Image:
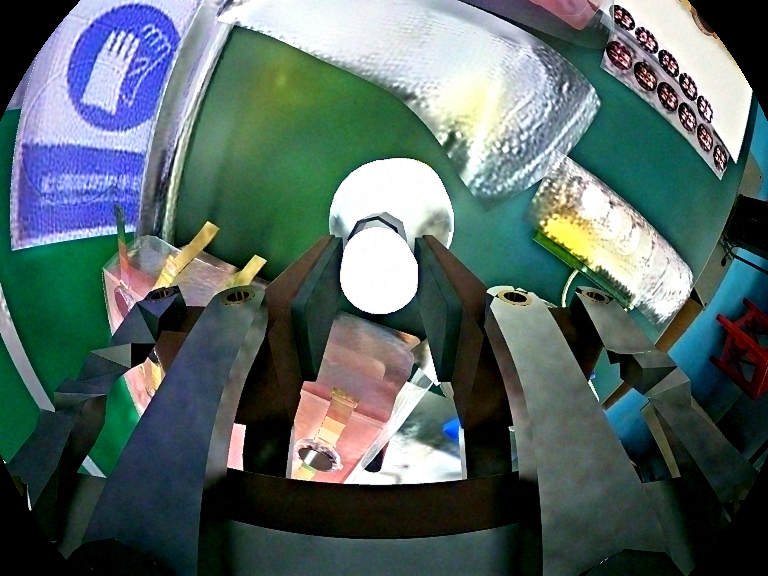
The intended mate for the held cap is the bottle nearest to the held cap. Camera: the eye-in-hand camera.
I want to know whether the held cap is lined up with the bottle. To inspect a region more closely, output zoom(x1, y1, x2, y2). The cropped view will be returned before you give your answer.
zoom(310, 180, 450, 320)
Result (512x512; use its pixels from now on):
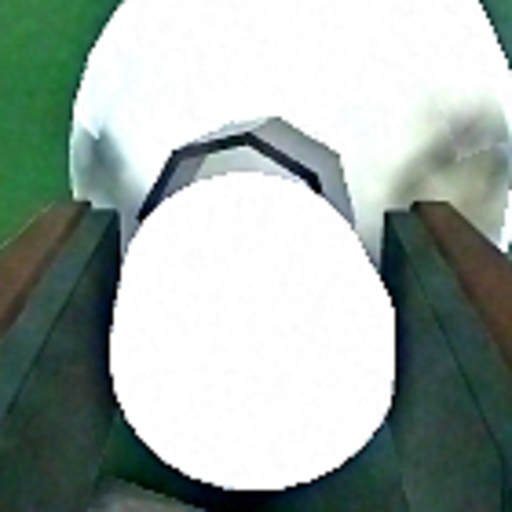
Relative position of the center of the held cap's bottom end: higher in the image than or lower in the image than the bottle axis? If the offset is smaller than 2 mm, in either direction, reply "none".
Lower
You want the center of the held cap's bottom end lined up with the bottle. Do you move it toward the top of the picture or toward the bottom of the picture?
Up
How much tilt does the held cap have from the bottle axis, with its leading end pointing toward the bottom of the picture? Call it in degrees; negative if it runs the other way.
0
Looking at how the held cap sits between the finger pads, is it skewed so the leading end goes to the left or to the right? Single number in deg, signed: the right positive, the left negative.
-1
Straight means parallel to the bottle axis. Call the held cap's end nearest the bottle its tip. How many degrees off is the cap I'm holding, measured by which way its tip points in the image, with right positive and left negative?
-14°
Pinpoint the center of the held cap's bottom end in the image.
(246, 298)
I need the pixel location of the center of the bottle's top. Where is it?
(234, 234)
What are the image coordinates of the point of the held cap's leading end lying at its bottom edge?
(247, 415)
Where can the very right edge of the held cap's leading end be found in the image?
(373, 297)
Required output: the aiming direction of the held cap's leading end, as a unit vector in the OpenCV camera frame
[-0.02, -0.39, 0.92]
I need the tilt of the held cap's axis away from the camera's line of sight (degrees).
17°
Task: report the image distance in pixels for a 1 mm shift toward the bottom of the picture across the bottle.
8.6
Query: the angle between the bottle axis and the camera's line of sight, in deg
20°
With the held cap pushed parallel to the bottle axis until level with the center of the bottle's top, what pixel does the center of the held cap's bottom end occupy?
(255, 287)
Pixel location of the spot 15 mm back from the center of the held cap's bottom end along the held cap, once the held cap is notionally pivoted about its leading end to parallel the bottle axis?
(209, 342)
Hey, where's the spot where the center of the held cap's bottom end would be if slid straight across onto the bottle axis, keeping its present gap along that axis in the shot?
(223, 244)
